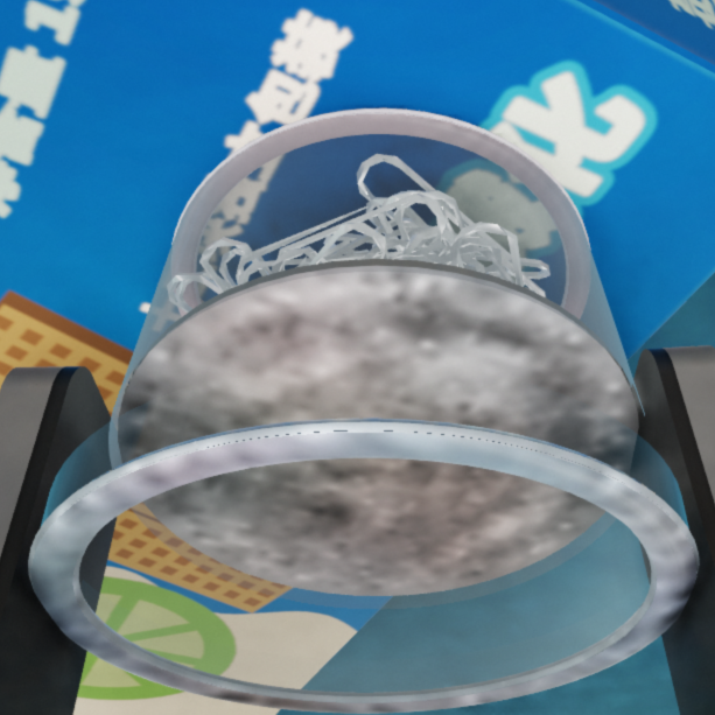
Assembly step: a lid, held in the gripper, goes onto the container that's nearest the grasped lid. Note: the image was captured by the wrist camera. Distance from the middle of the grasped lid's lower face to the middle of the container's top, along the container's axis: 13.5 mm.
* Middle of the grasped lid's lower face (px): (369, 546)
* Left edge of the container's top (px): (112, 458)
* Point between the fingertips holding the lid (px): (370, 415)
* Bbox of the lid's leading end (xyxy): [50, 363, 682, 659]
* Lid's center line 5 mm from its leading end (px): (368, 596)
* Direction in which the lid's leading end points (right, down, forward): [-0.02, -0.74, 0.67]
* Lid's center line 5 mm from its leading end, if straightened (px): (368, 593)
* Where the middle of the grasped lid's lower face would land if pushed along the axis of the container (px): (371, 436)
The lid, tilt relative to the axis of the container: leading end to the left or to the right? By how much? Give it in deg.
0 degrees
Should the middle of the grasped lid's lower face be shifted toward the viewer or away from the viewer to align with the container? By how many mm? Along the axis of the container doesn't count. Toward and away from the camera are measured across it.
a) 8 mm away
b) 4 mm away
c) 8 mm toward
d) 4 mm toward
b
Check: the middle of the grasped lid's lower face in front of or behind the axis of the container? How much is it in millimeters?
4 mm in front
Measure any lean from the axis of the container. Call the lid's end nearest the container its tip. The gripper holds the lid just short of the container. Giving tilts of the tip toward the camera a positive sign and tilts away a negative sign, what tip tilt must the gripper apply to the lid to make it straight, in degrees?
-7°
